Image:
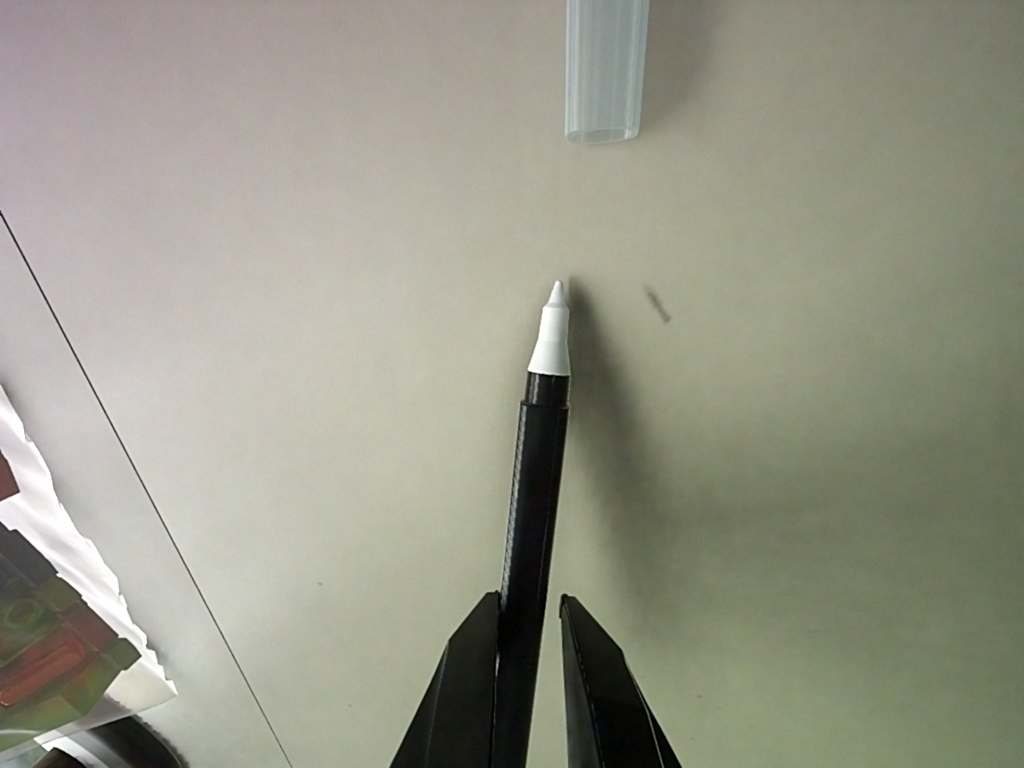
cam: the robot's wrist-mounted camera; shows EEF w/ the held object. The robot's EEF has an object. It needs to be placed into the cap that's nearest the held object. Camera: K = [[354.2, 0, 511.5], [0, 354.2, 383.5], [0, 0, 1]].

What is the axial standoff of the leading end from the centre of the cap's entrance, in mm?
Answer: 21.0 mm
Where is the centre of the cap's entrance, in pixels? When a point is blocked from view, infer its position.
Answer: (601, 136)
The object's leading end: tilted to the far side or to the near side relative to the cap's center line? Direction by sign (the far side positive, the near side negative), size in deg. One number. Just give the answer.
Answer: 17.0
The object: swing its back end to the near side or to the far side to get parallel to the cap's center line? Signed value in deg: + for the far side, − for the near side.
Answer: 17.0
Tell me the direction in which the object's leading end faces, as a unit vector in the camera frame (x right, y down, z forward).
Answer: [0.10, -0.99, -0.14]
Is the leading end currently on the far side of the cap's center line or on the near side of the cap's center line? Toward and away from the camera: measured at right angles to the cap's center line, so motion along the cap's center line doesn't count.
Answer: far side
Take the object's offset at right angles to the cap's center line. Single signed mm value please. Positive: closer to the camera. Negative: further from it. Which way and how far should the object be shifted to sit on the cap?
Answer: 4.0
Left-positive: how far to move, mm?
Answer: -6.3 mm
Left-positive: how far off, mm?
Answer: 6.3 mm
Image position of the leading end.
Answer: (559, 279)
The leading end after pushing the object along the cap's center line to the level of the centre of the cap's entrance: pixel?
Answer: (560, 145)
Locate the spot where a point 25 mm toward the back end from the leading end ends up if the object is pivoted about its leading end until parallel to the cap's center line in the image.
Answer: (558, 399)
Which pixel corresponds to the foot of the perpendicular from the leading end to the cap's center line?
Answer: (595, 281)
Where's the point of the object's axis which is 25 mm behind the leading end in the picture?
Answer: (544, 410)
